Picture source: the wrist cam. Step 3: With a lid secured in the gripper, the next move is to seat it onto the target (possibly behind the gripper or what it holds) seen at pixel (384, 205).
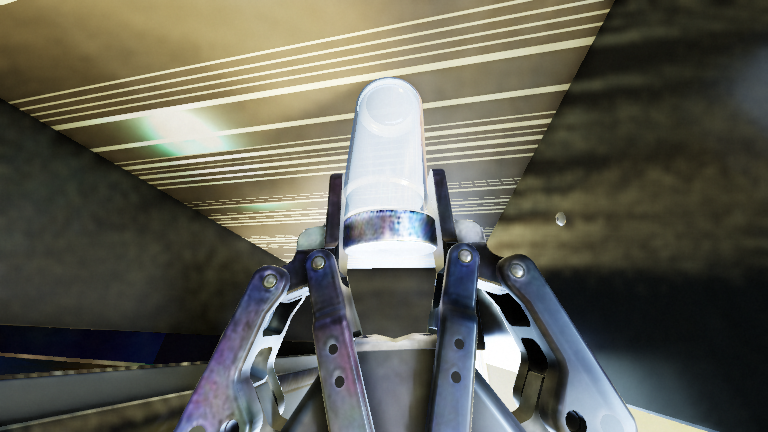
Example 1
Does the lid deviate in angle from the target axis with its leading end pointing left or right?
Left

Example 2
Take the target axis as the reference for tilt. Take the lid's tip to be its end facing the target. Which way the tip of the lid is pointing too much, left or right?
It points too much to the left.

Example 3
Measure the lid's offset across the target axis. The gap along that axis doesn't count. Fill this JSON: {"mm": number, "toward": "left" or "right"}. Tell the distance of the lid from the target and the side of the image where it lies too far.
{"mm": 2.5, "toward": "right"}

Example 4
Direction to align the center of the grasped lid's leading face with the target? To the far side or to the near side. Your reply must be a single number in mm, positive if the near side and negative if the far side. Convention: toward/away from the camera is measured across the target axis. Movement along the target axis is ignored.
2.7

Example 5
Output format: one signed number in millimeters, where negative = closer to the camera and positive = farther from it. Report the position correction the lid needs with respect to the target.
-2.7

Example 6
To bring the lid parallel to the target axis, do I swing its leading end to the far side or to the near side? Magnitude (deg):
10° to the far side

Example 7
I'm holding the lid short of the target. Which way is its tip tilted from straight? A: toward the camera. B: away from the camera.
A
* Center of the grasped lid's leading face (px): (389, 223)
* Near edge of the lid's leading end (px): (391, 207)
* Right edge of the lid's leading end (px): (434, 222)
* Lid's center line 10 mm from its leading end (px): (389, 243)
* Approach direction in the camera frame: [0.04, -0.87, 0.49]
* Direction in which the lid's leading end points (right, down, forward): [-0.03, -0.94, 0.33]
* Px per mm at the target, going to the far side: 1.1
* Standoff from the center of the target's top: 8.7 mm
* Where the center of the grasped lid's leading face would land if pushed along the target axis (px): (389, 208)
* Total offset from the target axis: 3.7 mm
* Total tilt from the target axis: 11°
